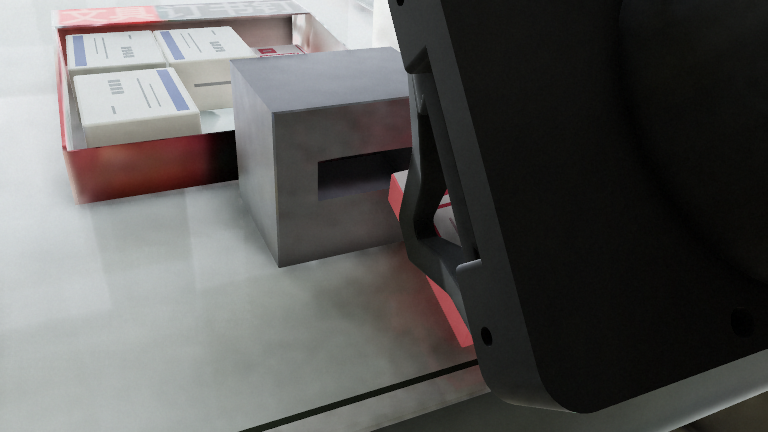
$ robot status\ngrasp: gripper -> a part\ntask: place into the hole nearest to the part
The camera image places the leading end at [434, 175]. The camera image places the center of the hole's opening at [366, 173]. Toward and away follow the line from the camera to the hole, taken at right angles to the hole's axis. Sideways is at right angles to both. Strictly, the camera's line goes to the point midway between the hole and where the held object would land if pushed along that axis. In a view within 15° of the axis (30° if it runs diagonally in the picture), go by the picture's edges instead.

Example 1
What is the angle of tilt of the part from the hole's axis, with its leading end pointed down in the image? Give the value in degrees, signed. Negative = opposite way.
-14
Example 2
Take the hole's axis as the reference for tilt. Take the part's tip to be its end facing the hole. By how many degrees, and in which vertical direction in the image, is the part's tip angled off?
14° up
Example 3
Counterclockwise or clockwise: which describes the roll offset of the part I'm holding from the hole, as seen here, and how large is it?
Counterclockwise, 7°.
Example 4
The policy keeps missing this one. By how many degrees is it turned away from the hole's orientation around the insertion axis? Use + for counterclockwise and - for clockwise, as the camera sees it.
7°
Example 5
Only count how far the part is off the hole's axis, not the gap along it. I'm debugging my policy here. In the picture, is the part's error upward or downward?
Upward
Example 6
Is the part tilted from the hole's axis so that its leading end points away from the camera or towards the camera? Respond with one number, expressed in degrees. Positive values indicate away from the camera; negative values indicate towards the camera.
-14
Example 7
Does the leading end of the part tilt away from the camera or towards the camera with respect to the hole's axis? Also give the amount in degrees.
Towards, 14 deg
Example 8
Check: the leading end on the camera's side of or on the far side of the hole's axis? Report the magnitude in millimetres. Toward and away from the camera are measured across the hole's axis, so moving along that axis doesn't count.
Far side, 15.3 mm
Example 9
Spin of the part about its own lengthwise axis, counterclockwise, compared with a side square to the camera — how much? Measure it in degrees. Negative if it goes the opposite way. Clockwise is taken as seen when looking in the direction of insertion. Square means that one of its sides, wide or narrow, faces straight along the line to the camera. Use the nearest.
-27
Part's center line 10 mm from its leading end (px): [447, 199]
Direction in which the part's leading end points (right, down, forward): [-0.37, -0.76, 0.54]
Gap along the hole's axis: 5.2 mm
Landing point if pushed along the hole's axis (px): [426, 168]
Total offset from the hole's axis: 20.7 mm
